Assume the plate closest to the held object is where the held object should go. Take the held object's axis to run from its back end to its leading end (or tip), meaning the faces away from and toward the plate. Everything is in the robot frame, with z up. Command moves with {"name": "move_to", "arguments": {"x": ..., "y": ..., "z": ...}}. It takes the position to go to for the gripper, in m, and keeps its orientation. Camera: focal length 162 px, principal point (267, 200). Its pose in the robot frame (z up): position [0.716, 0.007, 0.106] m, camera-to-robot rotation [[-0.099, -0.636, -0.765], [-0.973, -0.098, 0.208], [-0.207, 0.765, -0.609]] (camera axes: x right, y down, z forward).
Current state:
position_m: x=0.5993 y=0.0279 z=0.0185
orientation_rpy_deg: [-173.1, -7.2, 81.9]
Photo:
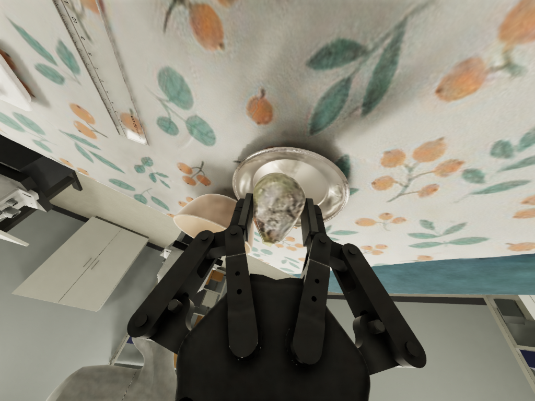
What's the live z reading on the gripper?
0.0185
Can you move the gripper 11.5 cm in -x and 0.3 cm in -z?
{"name": "move_to", "arguments": {"x": 0.4843, "y": 0.0279, "z": 0.0155}}
